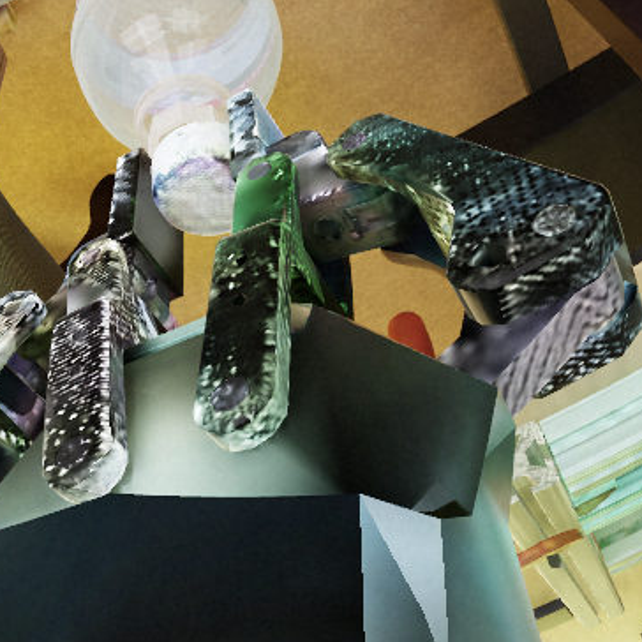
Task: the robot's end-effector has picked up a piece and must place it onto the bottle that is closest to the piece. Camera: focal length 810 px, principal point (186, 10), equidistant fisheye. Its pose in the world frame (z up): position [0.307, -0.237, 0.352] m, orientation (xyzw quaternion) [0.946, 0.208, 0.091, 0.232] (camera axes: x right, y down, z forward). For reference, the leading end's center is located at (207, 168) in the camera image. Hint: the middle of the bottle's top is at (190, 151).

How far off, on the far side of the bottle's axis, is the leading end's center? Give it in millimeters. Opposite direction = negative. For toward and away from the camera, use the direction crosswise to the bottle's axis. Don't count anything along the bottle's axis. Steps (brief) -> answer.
Leading end at (207, 168), bottle at (190, 151)
Gap along the axis ≈ 11.8 mm
Pushed straight on, it lands at (202, 138)
Its miss has a component of 11.8 px closer to the camera
Scale that way ≈ 3.1 px/mm
Offset = 11.8 / 3.1 = 3.8 mm
Final answer: -3.8
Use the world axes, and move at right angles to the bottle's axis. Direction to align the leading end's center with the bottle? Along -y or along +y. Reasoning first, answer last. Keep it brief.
Move right ≈ -3.6 mm, along [0.84, 0.54, 0.00]
Move farther from the camera ≈ 3.8 mm, along [0.54, -0.84, 0.00]
y: -3.6 × 0.54 + 3.8 × -0.84 = -5.1 mm
Final answer: -y
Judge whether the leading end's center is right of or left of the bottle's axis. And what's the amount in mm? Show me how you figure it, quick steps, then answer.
Leading end at (207, 168), bottle at (190, 151)
Gap along the axis ≈ 11.8 mm
Pushed straight on, it lands at (202, 138)
Its miss has a component of 14.3 px right
Scale that way ≈ 3.97 px/mm
Offset = 14.3 / 3.97 = 3.6 mm
Final answer: 3.6 mm right
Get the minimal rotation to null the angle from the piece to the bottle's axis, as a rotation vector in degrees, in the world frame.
[4, 5, 0]
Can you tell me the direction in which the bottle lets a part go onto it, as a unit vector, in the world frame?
[0.00, 0.00, -1.00]
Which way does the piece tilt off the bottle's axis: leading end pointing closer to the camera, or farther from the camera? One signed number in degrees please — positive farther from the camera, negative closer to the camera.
6
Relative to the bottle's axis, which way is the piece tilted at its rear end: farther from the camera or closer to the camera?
Closer
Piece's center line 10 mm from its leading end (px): (209, 192)
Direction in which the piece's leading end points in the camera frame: [-0.02, -0.39, 0.92]
